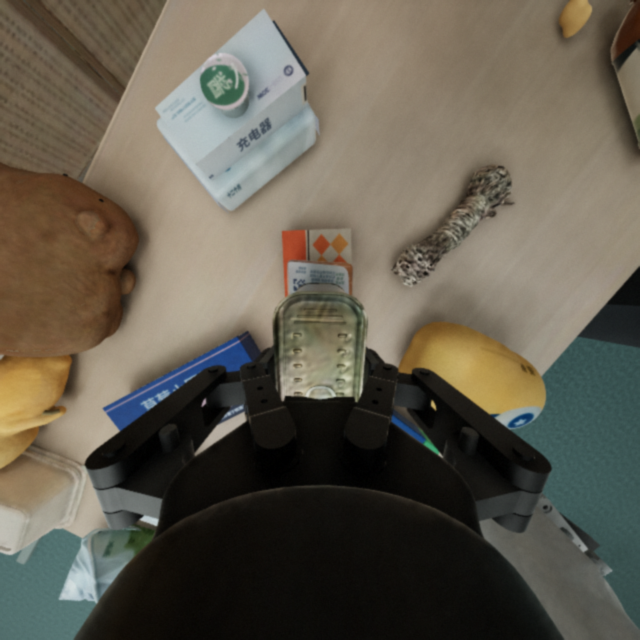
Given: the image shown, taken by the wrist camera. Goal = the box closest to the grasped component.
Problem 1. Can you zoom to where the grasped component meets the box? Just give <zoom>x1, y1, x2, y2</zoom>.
<zoom>170, 90, 480, 400</zoom>
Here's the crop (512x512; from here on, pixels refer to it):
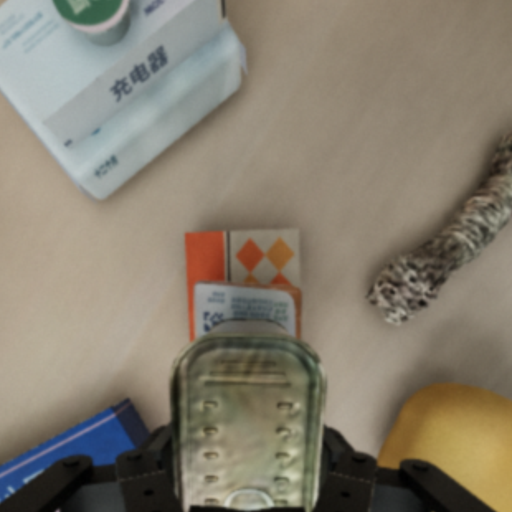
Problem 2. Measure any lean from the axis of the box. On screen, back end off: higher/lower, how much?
Lower, 7.3°
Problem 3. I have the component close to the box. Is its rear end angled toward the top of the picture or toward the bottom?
Bottom
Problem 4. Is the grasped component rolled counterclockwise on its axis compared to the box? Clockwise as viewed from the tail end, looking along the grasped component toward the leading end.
no
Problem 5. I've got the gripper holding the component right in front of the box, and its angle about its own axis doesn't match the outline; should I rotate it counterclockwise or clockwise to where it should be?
Rotate it 2.9° counterclockwise.
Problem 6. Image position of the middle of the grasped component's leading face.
(247, 397)
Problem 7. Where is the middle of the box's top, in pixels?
(246, 382)
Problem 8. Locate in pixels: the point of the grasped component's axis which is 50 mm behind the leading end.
(247, 430)
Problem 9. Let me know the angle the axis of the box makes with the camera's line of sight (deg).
8.9 deg
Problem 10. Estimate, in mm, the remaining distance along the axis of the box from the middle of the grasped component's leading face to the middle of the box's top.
Can't tell exactly from nearly end-on: roughly 46 to 74 mm. A look from the side would help.
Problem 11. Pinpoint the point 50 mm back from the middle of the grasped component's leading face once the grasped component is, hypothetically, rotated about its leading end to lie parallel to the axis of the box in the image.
(247, 418)
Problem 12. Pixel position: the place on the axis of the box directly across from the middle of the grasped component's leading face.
(246, 398)
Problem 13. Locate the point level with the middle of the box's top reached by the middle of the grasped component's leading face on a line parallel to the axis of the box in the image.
(247, 381)
